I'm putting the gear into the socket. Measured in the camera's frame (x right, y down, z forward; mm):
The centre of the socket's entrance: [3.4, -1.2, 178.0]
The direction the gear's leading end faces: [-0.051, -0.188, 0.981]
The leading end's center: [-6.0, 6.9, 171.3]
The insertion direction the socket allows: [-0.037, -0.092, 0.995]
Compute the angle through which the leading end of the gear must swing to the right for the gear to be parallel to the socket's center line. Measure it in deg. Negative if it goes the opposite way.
1

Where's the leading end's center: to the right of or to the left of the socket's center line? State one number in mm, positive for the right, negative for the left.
-10

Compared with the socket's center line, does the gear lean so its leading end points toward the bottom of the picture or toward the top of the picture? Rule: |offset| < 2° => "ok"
up

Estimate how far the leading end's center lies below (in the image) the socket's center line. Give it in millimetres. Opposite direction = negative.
7
